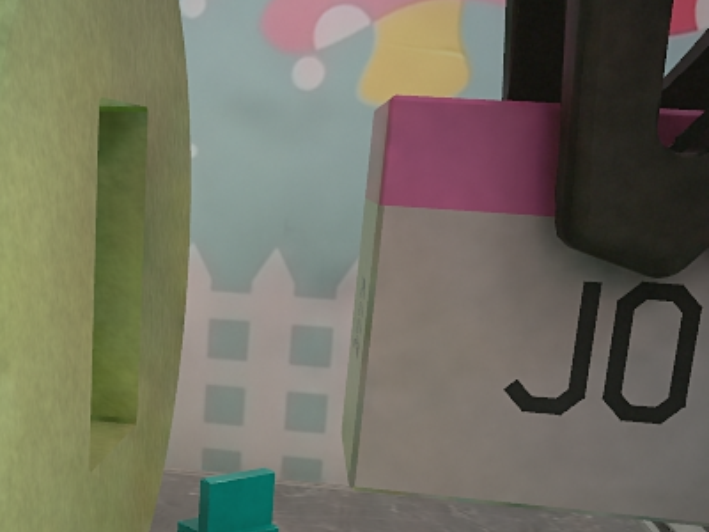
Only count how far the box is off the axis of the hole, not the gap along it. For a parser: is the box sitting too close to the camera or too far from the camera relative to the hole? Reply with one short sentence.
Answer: It is too close to the camera.

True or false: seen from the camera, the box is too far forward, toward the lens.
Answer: True

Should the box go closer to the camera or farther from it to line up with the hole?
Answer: Farther

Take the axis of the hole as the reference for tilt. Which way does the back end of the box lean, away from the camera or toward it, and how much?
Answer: Away from the camera, 4 degrees.

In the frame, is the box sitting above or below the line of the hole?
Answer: Above

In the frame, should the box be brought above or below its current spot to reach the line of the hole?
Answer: Below
